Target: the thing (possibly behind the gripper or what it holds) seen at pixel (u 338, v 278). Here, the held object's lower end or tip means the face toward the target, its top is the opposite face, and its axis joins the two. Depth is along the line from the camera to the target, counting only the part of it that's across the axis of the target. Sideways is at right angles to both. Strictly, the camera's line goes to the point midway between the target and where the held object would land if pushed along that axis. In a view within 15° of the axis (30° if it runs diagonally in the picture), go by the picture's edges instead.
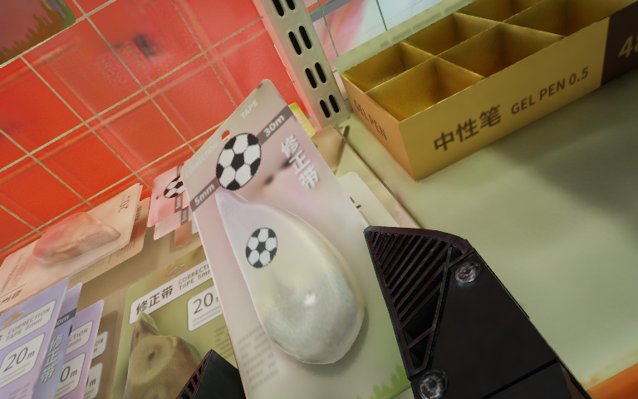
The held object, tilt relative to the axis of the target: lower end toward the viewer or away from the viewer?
Away
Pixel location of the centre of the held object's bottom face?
(272, 234)
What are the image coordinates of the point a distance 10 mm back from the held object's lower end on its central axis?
(258, 229)
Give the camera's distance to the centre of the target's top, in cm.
20.4 cm
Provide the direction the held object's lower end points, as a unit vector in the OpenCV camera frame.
[0.52, 0.30, 0.80]
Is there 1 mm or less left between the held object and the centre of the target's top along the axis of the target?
No
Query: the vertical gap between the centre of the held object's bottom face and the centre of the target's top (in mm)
55 mm
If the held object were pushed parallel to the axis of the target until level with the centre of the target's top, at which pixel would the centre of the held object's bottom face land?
(318, 294)
